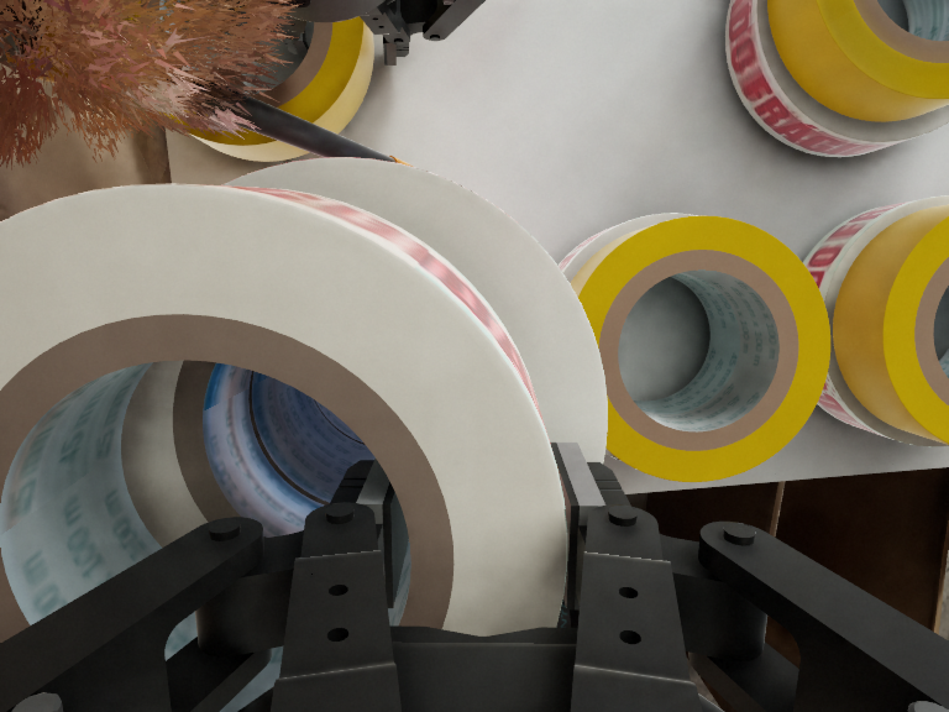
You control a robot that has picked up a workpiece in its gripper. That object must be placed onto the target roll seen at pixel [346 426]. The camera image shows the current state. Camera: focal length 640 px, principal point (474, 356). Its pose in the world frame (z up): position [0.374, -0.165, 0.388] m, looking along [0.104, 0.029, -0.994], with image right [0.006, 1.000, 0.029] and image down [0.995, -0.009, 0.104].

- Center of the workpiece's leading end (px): (274, 467)
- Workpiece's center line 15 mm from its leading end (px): (255, 493)
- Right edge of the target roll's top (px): (609, 424)
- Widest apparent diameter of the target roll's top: 533 px
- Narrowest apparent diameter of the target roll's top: 513 px
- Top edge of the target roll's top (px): (340, 154)
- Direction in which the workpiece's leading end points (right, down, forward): [0.00, -0.24, 0.97]
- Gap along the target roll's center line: 14 mm
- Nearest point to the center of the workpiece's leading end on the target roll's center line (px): (337, 438)
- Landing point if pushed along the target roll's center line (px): (288, 453)

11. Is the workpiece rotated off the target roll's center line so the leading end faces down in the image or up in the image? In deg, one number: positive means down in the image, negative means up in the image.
-8.0

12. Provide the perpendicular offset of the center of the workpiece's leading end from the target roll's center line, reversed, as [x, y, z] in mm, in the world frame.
[-7.4, 16.2, 0.0]

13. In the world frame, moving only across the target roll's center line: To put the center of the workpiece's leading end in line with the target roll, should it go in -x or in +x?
-x

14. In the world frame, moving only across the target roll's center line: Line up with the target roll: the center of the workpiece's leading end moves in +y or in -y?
+y

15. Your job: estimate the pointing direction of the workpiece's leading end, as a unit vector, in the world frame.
[-0.14, 0.03, -0.99]

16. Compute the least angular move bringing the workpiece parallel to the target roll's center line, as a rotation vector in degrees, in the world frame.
[-2, -8, 0]

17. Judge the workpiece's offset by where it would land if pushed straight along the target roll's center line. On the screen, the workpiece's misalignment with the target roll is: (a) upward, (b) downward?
(b) downward

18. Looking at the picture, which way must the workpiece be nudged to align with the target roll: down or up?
Up
